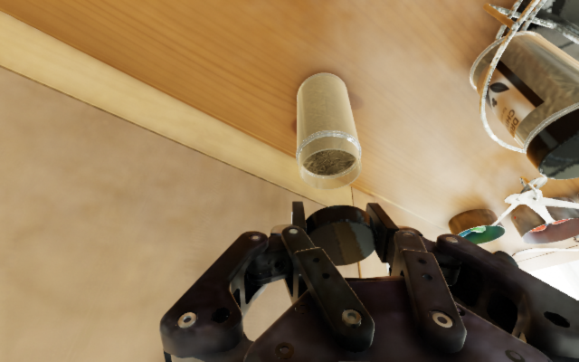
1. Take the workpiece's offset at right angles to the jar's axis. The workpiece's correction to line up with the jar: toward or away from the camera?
Toward

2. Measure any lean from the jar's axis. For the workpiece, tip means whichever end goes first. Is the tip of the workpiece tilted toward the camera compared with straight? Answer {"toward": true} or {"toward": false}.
{"toward": false}

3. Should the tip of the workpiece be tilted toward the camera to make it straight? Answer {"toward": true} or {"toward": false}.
{"toward": true}

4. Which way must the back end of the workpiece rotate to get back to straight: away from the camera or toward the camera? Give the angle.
Away from the camera, 10.3°

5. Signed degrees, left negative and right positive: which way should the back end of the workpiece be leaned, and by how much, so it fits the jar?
-2.7°

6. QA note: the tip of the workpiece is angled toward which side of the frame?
Left
